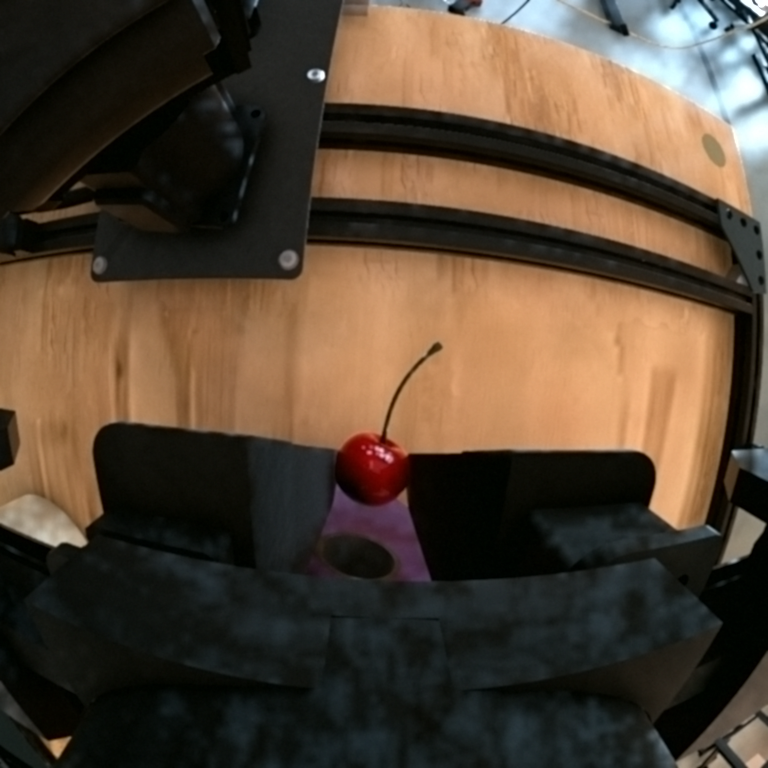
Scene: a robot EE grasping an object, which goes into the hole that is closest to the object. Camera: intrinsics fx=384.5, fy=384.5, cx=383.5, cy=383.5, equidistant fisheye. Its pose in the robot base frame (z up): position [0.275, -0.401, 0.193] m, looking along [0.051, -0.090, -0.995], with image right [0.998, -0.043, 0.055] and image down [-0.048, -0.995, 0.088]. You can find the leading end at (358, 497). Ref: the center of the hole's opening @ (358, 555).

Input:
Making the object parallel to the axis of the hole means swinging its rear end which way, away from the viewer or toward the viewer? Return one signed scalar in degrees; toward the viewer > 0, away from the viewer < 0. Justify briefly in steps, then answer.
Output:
If it were straight, the object would be seen about 68° from end-on
It's seen about 68° from end-on
Its rear end leans 68 - 68 = 0°
Answer: 0
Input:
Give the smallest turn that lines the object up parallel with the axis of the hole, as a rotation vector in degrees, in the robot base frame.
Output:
[-2, 1, 11]
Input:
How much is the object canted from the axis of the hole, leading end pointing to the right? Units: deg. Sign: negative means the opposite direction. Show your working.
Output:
Leading end at (358, 497)
50 mm back along its center line: (426, 350)
If it were straight, that would be at (394, 340)
The difference has a component of 33.1 px to the right
At about 3.4 px/mm, that's 33.1 / 3.4 = 9.7 mm
Its rear end leans asin(9.7 / 50) = 11° that way, so its leading end points to the left
Answer: -11
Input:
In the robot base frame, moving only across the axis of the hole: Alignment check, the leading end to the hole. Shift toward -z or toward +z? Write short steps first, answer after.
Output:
Move to the right ≈ 4.0 mm, along [0.96, -0.26, 0.09]
Move away from the viewer ≈ -3.6 mm, along [0.09, -0.02, -1.00]
z: 4.0 × 0.09 + -3.6 × -1.0 = 4.0 mm
Answer: +z
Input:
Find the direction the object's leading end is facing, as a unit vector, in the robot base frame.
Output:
[-0.44, -0.89, -0.04]
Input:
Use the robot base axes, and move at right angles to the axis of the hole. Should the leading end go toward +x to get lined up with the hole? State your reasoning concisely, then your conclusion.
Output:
Move to the right ≈ 4.0 mm, along [0.96, -0.26, 0.09]
Move away from the viewer ≈ -3.6 mm, along [0.09, -0.02, -1.00]
x: 4.0 × 0.96 + -3.6 × 0.09 = 3.5 mm
Answer: yes
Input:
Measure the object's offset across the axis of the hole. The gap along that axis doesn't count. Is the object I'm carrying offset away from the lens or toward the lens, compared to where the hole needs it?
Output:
It's offset away from the lens.
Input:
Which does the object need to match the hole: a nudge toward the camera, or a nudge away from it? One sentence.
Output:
It needs a nudge toward the camera.
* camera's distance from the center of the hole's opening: 12.7 cm
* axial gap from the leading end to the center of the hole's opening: 18.4 mm
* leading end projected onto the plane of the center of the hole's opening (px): (347, 547)
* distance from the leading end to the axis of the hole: 5.4 mm
